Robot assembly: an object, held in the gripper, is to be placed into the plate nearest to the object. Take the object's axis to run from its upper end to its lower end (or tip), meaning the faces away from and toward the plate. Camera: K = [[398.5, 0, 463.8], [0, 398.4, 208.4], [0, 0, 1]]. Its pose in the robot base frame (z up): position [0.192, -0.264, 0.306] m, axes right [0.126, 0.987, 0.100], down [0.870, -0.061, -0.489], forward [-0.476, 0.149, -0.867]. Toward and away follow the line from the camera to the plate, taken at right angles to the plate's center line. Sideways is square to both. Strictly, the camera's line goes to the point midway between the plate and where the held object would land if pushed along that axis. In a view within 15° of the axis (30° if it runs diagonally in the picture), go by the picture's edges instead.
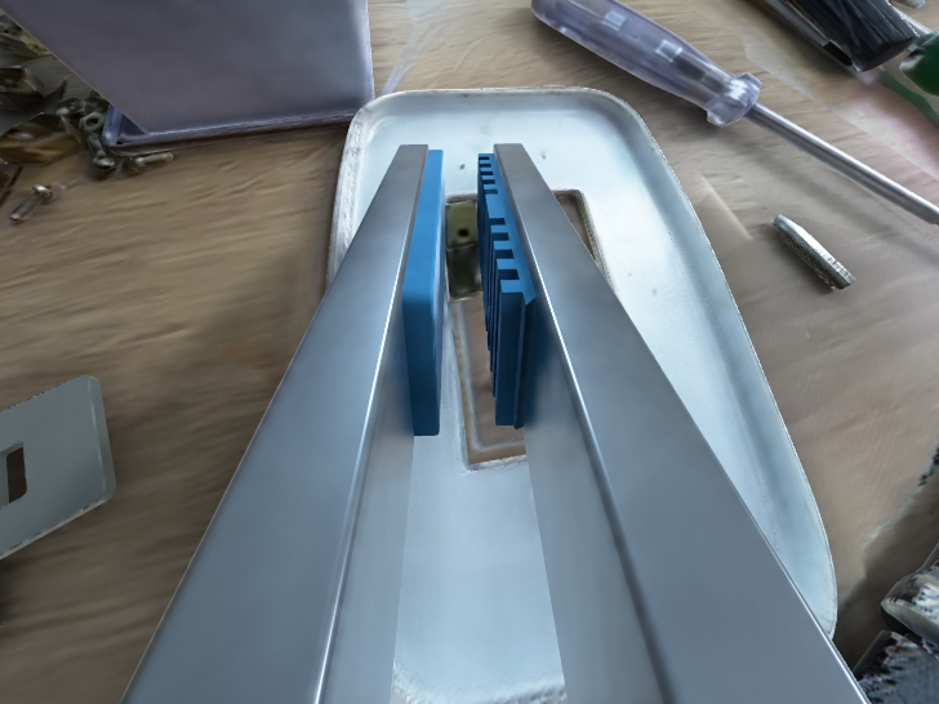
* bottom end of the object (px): (460, 257)
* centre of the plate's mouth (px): (541, 295)
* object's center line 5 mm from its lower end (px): (463, 249)
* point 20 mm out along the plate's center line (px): (571, 262)
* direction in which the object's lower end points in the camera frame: [-0.10, 0.45, 0.89]
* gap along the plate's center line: 2.2 mm
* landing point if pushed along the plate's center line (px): (460, 260)
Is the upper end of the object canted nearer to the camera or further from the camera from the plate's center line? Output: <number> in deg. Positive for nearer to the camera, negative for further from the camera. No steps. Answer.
2
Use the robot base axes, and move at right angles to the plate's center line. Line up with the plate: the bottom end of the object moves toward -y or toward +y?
+y
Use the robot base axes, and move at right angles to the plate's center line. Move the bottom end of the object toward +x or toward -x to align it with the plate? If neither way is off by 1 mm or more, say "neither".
+x
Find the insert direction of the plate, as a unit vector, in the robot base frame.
[0.00, 0.00, -1.00]
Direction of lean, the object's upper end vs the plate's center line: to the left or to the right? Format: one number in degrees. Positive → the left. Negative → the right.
-1
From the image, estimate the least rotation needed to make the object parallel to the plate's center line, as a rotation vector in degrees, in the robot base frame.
[0, -2, 0]
